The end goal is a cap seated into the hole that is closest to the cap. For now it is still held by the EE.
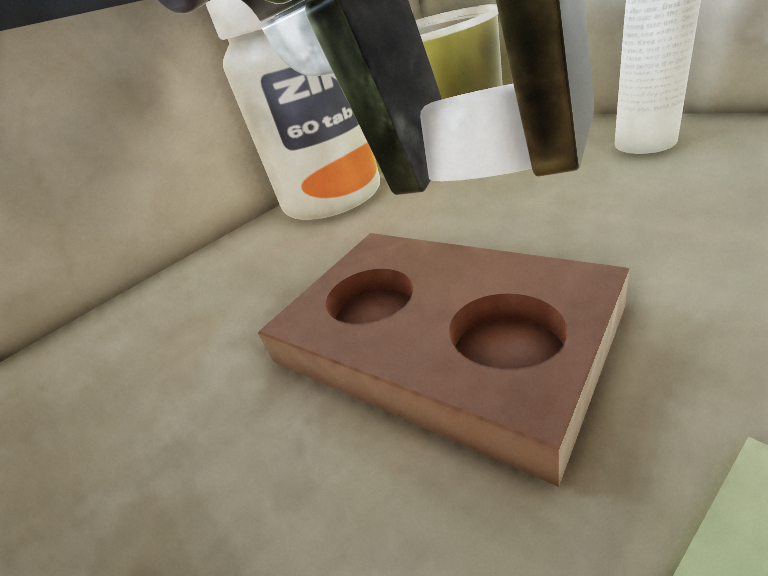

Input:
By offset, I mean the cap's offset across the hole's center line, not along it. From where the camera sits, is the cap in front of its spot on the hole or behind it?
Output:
behind
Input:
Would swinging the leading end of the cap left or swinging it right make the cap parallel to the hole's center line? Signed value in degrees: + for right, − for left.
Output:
0
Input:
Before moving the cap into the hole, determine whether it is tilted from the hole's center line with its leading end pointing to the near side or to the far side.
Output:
Near side
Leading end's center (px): (490, 168)
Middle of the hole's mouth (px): (505, 327)
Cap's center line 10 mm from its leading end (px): (484, 115)
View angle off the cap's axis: 83°
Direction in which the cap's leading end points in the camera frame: [0.18, 0.92, 0.34]
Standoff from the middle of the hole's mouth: 35.5 mm
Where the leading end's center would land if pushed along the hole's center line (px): (503, 305)
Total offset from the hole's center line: 8.1 mm
